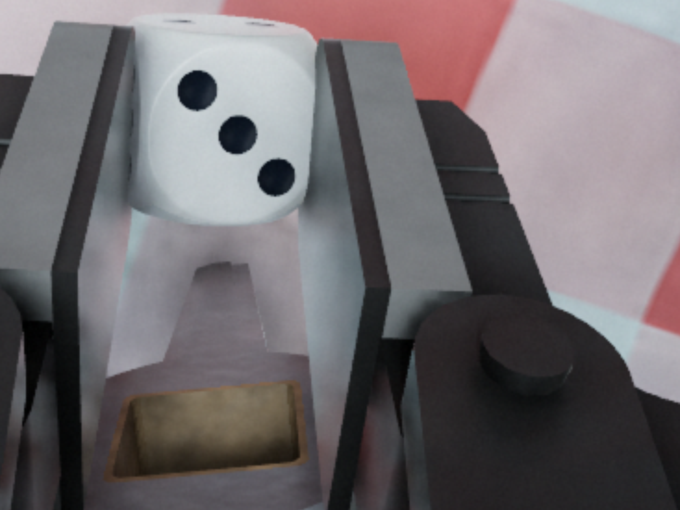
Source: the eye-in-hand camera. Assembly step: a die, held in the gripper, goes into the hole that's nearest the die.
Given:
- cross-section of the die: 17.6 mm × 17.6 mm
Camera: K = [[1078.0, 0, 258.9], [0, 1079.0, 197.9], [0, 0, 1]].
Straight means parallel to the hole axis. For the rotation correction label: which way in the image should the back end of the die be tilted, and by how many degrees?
Left, 9°
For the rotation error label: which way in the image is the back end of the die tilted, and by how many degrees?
Right, 9°
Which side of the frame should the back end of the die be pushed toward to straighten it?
Left
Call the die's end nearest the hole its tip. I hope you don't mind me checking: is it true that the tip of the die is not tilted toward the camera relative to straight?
Yes
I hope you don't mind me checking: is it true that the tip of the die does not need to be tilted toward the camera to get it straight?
No
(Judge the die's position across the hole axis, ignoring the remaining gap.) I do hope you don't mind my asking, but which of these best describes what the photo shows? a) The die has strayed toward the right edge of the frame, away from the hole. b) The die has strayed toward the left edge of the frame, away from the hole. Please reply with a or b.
a
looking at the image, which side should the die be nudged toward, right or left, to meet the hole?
left
